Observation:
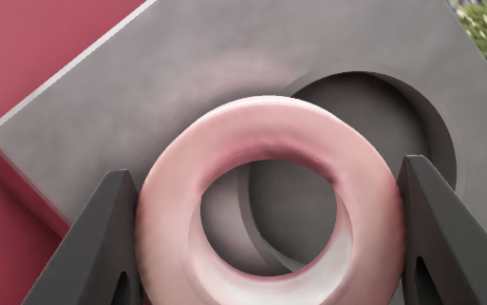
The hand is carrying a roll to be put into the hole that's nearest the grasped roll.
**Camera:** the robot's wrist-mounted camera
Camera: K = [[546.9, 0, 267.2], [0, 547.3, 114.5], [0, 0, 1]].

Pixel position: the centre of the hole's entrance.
(356, 181)
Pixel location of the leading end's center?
(268, 210)
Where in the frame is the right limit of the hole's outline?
(456, 176)
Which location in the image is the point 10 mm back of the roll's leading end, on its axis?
(269, 225)
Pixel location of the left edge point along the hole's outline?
(248, 186)
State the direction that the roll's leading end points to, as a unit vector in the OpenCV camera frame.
[-0.01, -0.09, 1.00]
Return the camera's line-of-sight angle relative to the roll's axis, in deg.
15.2
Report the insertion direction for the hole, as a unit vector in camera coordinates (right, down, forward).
[-0.20, -0.11, 0.97]
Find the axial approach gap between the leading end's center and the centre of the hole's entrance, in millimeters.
5.6
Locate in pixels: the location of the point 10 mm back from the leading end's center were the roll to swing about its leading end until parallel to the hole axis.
(280, 226)
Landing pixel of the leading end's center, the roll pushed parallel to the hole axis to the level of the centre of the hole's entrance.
(263, 202)
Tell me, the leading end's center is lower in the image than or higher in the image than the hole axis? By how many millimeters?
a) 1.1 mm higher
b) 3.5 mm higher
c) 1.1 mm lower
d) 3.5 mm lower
d
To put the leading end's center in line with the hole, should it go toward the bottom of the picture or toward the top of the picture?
Up
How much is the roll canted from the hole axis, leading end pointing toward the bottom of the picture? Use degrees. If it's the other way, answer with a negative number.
0.9
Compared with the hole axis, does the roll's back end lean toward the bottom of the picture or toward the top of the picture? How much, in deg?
0.9 degrees up
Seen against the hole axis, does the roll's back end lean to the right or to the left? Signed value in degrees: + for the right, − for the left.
-10.7
